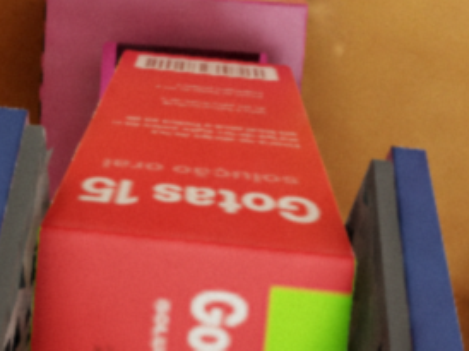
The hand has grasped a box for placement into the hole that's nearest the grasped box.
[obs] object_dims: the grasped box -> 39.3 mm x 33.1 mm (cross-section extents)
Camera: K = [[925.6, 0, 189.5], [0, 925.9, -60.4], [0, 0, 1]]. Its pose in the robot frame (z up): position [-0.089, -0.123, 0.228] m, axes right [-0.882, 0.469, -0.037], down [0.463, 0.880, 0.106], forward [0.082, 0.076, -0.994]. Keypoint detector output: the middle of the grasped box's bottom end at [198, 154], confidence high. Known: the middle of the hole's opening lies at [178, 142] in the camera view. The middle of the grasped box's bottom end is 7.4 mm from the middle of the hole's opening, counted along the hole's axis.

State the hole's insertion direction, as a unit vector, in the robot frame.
[0.00, 0.00, -1.00]
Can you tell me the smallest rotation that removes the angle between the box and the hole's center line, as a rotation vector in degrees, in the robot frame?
[-1, 1, 0]
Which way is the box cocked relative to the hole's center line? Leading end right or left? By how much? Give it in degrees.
0°
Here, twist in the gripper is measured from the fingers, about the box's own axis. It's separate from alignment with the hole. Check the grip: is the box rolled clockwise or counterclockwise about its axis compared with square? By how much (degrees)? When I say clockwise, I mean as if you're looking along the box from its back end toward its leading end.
counterclockwise, 1°
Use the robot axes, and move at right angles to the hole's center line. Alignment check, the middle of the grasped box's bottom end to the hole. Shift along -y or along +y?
-y
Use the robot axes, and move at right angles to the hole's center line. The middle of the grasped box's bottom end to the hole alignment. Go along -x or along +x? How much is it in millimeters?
+x, 4 mm
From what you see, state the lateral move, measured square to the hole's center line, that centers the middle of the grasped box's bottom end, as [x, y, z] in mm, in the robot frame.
[3.8, -1.9, 0.0]
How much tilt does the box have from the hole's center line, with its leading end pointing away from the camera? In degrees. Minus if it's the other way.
1
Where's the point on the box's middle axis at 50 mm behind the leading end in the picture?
[190, 265]
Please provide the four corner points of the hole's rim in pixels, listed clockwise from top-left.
[103, 41], [267, 53], [252, 241], [92, 228]
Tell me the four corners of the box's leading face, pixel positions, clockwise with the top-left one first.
[123, 49], [291, 65], [271, 257], [107, 240]
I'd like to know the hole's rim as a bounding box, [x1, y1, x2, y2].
[92, 41, 267, 241]
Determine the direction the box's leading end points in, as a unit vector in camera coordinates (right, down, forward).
[0.03, -0.09, 1.00]
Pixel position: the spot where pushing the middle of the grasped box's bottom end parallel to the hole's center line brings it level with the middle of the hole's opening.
[199, 142]
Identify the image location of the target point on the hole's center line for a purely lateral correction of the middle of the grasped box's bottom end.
[176, 154]
